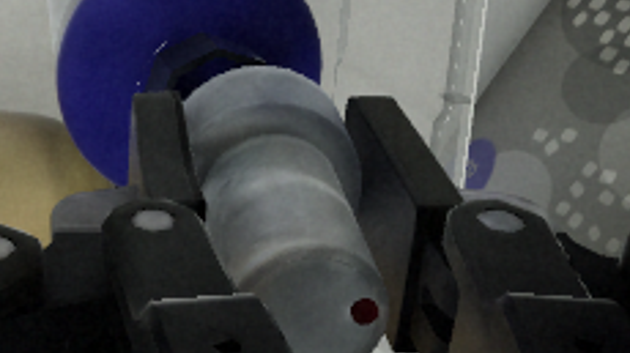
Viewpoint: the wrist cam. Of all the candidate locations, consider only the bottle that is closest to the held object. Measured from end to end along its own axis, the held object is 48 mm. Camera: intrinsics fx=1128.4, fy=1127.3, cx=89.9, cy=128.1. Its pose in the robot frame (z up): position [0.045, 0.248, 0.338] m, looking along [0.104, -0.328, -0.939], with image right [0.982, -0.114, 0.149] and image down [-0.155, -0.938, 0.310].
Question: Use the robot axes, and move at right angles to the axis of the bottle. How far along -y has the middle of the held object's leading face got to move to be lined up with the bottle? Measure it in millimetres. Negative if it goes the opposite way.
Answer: 0.0

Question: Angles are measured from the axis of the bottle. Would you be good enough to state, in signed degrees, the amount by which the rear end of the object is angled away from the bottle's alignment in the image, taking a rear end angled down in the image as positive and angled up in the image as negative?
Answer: +5°

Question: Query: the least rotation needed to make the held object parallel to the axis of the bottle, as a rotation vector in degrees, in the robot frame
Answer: [-4, 7, 0]

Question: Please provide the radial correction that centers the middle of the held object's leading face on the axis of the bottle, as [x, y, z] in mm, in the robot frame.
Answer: [-0.3, 0.0, 0.0]

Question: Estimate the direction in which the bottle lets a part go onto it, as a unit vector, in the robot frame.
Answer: [0.00, 0.00, -1.00]

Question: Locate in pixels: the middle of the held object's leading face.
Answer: (254, 149)

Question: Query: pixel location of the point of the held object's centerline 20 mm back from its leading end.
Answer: (279, 208)

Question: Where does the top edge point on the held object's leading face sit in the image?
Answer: (260, 64)

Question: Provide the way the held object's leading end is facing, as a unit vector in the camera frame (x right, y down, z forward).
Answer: [-0.04, -0.39, 0.92]

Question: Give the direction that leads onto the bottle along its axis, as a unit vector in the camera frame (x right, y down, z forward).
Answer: [-0.15, -0.31, 0.94]

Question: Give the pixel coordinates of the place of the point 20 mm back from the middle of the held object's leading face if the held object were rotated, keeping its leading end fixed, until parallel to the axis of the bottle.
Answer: (295, 197)

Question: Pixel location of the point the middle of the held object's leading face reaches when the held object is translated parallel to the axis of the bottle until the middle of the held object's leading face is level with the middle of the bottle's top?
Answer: (221, 112)

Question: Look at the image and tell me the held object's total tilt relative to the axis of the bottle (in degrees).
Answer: 8
